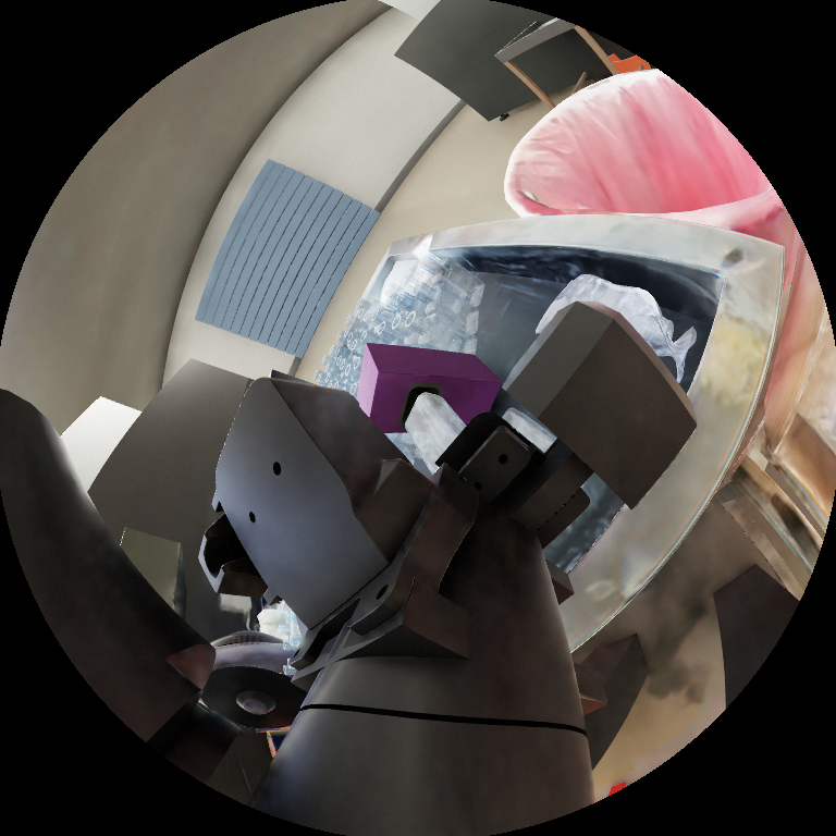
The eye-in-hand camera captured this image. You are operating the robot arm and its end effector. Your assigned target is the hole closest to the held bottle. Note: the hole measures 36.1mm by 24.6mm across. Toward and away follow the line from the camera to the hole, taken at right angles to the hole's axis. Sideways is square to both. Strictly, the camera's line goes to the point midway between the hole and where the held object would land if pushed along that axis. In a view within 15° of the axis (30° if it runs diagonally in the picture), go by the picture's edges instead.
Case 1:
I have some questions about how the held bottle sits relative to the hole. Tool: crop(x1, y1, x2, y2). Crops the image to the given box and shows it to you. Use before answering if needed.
crop(380, 360, 490, 470)
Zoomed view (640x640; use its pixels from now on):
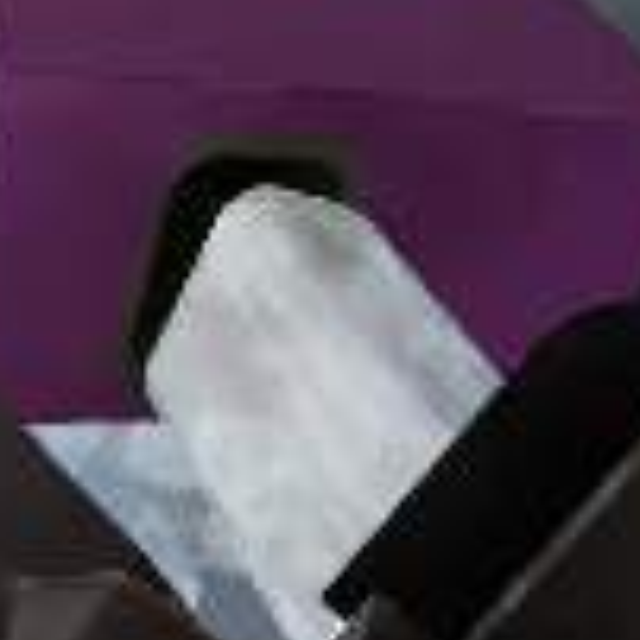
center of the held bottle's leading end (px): (251, 300)
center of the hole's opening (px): (235, 272)
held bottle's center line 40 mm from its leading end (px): (380, 485)
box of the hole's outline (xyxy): [129, 155, 343, 380]
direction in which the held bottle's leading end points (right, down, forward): [-0.36, -0.55, 0.75]
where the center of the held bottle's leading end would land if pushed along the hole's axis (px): (243, 286)
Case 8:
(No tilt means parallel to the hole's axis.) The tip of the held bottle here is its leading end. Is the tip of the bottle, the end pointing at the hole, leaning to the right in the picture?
No
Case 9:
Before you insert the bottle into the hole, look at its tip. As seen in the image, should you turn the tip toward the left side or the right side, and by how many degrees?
The right side, 4 degrees
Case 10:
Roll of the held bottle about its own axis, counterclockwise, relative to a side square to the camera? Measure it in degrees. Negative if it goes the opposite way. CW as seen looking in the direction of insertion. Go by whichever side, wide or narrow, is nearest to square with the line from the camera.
35
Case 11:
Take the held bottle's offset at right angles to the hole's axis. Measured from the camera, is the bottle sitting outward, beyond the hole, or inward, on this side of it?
Outward
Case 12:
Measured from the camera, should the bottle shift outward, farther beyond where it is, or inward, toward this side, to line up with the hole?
Inward
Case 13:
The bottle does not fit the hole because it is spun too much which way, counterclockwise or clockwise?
clockwise
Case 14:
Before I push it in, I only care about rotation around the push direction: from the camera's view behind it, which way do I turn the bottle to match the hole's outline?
Counterclockwise
